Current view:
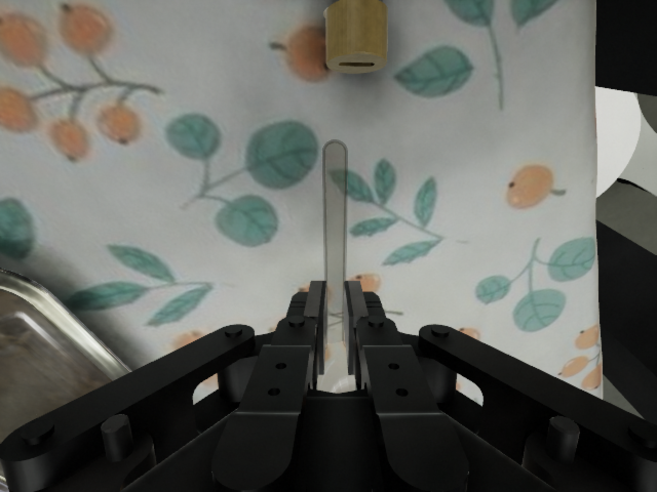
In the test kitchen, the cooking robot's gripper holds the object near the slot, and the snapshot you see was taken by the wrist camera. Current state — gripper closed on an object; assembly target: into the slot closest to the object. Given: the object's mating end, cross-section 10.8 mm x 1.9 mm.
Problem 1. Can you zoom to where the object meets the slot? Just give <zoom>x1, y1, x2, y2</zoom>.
<zoom>180, 0, 440, 260</zoom>
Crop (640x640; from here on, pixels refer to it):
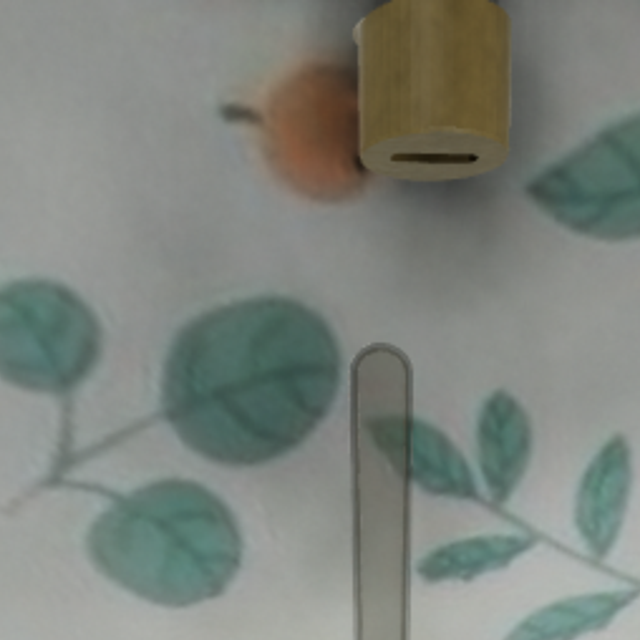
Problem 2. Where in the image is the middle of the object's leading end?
(381,342)
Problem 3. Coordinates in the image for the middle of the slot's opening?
(434,158)
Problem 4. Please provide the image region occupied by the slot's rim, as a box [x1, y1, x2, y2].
[390, 153, 478, 163]
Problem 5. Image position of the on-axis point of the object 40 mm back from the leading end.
(380,589)
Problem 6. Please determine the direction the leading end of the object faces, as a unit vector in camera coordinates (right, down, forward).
[0.00, -0.97, -0.24]
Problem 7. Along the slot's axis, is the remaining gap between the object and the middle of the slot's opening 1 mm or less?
no
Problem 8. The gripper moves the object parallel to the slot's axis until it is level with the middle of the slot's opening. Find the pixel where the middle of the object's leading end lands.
(380,163)
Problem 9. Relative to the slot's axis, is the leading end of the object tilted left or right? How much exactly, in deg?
right, 1°
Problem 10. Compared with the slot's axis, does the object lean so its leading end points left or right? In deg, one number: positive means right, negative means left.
+1
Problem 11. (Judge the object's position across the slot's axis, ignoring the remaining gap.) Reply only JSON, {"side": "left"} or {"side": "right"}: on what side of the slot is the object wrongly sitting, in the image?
{"side": "left"}
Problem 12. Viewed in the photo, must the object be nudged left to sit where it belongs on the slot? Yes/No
No
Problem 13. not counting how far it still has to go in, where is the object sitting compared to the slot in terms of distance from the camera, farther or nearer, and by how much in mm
farther, 2.0 mm
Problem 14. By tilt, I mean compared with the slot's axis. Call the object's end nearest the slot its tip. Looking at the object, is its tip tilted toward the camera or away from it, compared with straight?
toward
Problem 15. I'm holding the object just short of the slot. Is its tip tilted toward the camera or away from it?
Toward the camera.
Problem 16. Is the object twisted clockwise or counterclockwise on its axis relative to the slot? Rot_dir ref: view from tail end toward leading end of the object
clockwise
